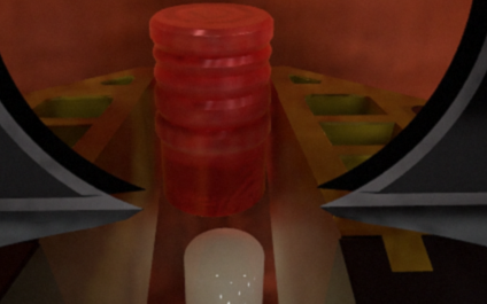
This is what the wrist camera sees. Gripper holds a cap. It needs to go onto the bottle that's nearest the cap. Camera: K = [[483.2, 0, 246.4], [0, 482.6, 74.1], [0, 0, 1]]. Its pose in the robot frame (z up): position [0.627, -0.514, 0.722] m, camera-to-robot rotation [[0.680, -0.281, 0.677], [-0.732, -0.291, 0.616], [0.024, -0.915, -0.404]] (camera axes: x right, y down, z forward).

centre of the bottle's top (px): x=224, y=255
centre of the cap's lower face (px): x=214, y=187
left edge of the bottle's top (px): x=183, y=255
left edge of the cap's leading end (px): x=164, y=189
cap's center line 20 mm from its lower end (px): x=213, y=98
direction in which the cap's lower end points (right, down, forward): [-0.01, 0.94, 0.34]
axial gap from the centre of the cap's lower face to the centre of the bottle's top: 2.1 cm
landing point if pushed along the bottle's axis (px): x=215, y=264

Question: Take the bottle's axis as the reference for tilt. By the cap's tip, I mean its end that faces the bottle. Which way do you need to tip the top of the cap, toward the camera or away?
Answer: toward

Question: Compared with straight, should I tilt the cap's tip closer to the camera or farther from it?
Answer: Farther from the camera.

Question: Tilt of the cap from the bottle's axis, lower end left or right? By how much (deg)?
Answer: 1° right

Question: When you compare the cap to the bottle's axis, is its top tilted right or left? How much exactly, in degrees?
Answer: 1° left

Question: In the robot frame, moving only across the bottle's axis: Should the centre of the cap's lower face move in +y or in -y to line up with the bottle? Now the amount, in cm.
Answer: 0.1 cm +y

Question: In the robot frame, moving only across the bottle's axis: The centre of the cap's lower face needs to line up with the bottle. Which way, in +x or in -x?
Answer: +x

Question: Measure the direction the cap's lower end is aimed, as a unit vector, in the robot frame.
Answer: [-0.04, -0.06, -1.00]

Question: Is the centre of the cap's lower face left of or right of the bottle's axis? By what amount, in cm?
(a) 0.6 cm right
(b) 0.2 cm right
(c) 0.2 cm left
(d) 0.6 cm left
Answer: c

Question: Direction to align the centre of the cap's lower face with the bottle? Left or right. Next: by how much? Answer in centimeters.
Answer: 0.2 cm right

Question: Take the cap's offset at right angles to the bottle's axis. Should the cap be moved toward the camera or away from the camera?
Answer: away from the camera

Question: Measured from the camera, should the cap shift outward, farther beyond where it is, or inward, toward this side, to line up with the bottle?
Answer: Outward

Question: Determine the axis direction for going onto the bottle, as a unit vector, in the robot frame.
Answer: [0.00, 0.00, -1.00]

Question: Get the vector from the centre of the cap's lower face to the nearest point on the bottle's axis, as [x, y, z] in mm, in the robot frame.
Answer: [3.5, 0.6, 0.0]
